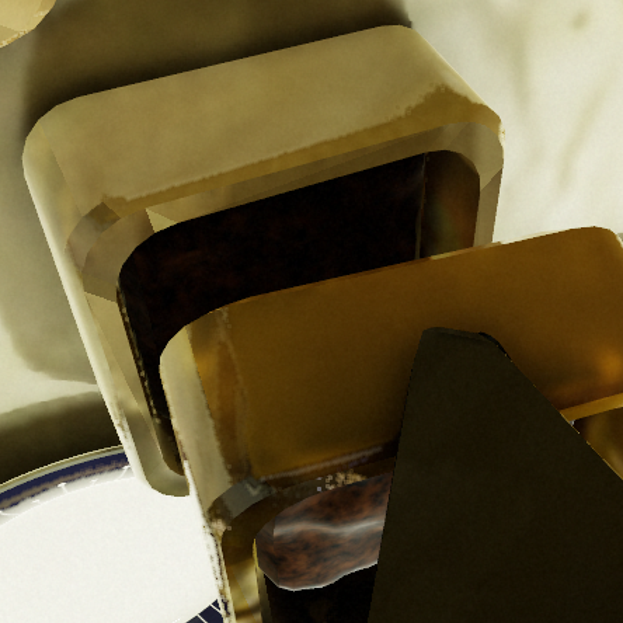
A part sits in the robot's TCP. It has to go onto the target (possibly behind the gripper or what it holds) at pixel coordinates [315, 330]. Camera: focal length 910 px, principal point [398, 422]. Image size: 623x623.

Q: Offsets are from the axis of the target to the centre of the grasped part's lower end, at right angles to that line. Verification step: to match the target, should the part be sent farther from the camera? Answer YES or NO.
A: NO
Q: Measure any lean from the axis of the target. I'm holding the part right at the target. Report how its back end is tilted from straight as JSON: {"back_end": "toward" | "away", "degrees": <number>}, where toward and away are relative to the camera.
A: {"back_end": "away", "degrees": 5}
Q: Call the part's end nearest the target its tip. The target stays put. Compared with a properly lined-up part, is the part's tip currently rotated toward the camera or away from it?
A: The tip is rotated 5° toward the camera.
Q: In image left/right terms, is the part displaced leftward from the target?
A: No
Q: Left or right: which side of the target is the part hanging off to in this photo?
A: right
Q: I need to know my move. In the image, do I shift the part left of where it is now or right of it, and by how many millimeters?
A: Left of it, 6.1 mm
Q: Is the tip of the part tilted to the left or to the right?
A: The tip is tilted to the right.
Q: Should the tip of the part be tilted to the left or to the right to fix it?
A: The tip should be tilted to the left.
